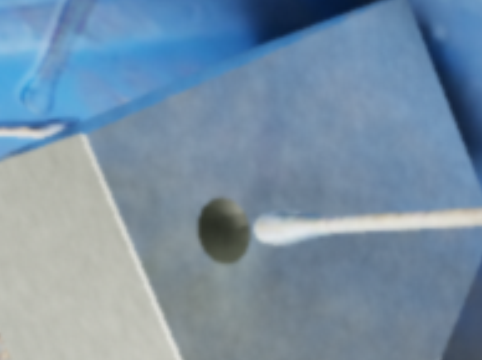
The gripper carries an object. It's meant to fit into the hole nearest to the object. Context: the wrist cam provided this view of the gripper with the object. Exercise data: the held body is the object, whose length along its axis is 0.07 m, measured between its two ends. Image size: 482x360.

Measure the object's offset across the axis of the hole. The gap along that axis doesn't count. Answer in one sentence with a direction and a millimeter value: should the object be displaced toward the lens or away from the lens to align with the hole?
It should be displaced 5.1 mm toward the lens.
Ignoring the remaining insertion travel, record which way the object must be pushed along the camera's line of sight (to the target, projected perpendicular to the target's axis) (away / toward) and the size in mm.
Toward, 5.1 mm
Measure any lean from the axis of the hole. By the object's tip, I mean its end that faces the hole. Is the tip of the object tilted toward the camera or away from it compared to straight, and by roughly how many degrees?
Away from the camera, 4°
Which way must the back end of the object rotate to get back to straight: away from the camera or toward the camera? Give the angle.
Away from the camera, 4°
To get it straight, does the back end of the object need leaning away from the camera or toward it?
Away from the camera
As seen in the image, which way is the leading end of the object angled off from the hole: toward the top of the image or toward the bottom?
top
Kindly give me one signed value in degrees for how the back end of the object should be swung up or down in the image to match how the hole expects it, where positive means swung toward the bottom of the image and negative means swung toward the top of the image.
-6°
